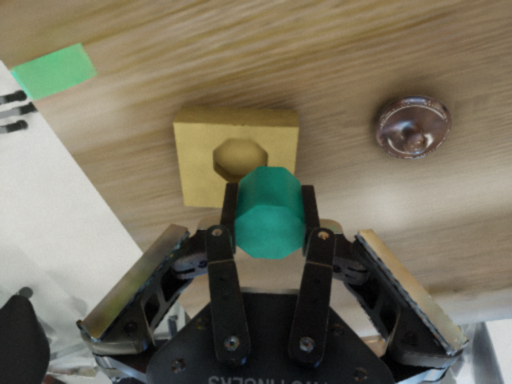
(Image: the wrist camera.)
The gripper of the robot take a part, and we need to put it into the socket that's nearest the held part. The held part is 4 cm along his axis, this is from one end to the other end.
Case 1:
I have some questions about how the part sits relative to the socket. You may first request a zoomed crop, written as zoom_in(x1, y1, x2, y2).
zoom_in(140, 80, 370, 310)
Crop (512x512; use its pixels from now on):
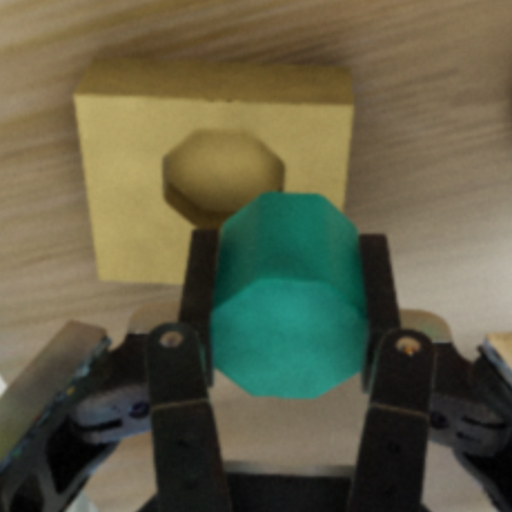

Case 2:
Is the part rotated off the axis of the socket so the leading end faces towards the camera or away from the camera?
Away

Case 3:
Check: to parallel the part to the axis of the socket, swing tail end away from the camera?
Yes

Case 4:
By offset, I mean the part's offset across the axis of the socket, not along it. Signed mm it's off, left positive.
-21.4 mm

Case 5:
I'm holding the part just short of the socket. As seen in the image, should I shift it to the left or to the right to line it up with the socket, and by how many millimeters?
To the left, 21.4 mm

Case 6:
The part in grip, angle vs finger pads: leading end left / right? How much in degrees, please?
Left, 1 degree

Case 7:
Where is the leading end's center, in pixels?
[288, 249]

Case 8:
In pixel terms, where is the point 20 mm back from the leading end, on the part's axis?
[288, 292]

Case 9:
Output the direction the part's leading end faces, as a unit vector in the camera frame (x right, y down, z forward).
[0.04, -0.56, 0.83]

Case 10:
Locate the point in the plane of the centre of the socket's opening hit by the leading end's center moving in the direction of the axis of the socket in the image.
[290, 185]
